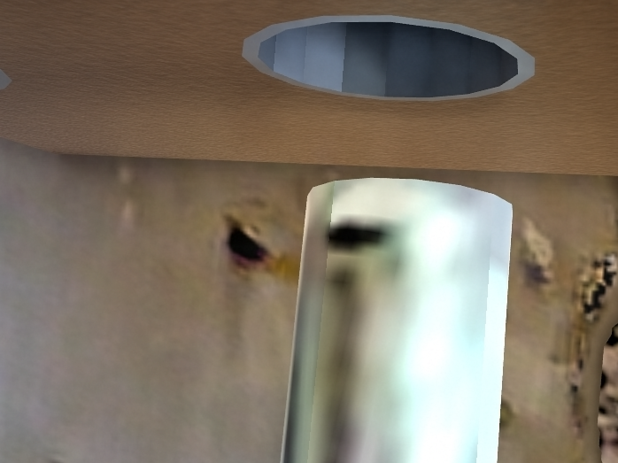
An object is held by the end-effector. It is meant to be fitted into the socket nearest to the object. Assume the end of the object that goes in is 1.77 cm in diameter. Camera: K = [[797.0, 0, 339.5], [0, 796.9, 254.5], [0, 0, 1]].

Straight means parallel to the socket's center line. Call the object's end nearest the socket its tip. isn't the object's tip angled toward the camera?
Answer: no

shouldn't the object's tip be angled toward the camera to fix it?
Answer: yes

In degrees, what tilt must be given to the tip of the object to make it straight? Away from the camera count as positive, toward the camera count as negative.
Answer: -6°

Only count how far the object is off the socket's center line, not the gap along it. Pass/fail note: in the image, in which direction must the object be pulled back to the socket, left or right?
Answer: Left

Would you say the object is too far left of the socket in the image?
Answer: No

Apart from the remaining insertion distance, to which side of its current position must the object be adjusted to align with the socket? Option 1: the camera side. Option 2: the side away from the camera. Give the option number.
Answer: 1
